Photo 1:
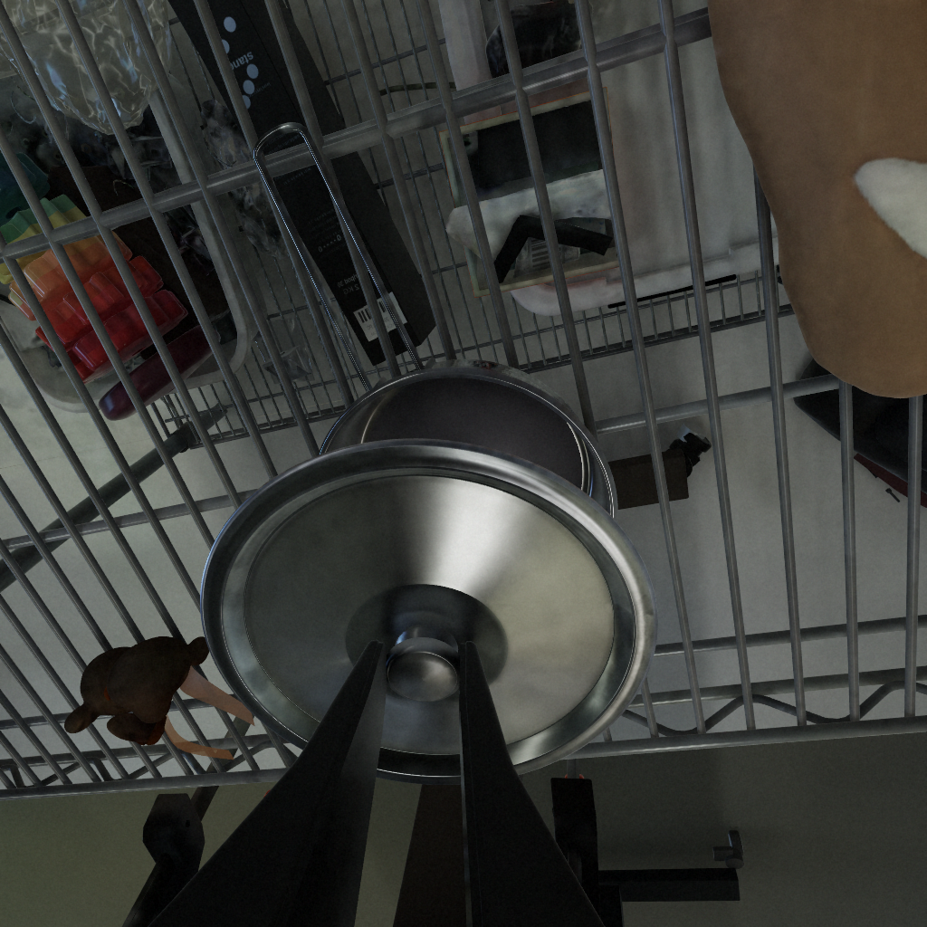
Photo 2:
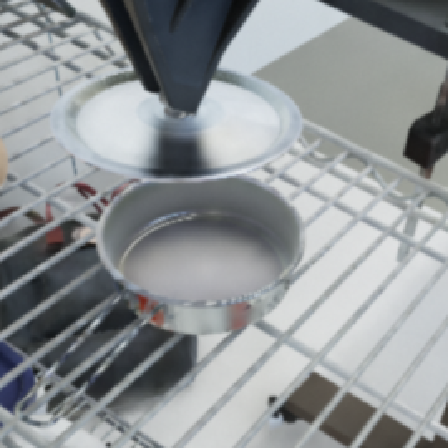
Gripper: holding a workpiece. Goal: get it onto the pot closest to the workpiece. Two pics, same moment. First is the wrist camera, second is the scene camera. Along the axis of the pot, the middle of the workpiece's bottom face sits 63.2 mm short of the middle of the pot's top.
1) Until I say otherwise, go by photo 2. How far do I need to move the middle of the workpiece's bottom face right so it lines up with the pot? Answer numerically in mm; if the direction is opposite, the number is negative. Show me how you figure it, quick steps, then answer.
Leading end at (181, 122), pot at (204, 229)
Gap along the axis ≈ 63.2 mm
Pushed straight on, it lands at (187, 234)
Its miss has a component of 17.3 px left
Scale that way ≈ 2.15 px/mm
Offset = 17.3 / 2.15 = 8.0 mm
So: 8.0
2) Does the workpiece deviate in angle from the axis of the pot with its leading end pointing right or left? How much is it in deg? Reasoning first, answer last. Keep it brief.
Leading end at (181, 122)
10 mm back along its center line: (180, 99)
If it were straight, that would be at (180, 101)
The difference has a component of 0.4 px left
At about 2.57 px/mm, that's 0.4 / 2.57 = 0.2 mm
Its back end leans asin(0.2 / 10) = 1° that way, so its leading end points right
So: 1 degree right
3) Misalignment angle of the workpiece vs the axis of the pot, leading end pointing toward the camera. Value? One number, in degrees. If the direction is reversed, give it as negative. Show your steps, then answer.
Leading end at (181, 122)
10 mm back along its center line: (180, 99)
If it were straight, that would be at (180, 101)
The difference has a component of 1.4 px away from the camera
At about 1.36 px/mm, that's 1.4 / 1.36 = 1.0 mm
Its back end leans asin(1.0 / 10) = 6° that way, so its leading end points toward the camera
So: 6
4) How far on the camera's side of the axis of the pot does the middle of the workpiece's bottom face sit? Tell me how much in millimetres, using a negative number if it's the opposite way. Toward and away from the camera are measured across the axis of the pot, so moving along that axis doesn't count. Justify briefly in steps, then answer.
Photo 2: leading end at (181, 122), pot at (204, 229)
Photo 1: leading end at (428, 631), pot at (460, 517)
Let g be the gap along the axis, d the offset away from photo 2's camera, and s the offset to the right in photo 2
s ≈ -8.0 mm
In photo 2 it looks 44.5 mm out along the axis: 0.74 g + 0.67 d + 0.01 s = 44.5
In photo 1 it looks -0.4 mm across the axis (right is positive): 0.94 d - 0.33 s = -0.4
Solving: g = 63.2 mm, d = -3.2 mm
So: 3.2
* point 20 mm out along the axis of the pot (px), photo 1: (450, 552)
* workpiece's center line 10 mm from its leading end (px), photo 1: (424, 665)
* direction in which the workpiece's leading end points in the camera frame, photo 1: [0.04, -0.48, 0.87]
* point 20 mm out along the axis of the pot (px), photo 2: (203, 197)
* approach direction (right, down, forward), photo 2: [-0.16, 0.69, 0.70]
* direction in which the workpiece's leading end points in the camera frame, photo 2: [-0.13, 0.76, 0.64]
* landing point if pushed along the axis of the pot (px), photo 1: (464, 494)
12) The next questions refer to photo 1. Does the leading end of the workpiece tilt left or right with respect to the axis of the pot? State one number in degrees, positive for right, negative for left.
-6
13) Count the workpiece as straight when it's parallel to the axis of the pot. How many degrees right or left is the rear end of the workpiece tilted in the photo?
6° right.
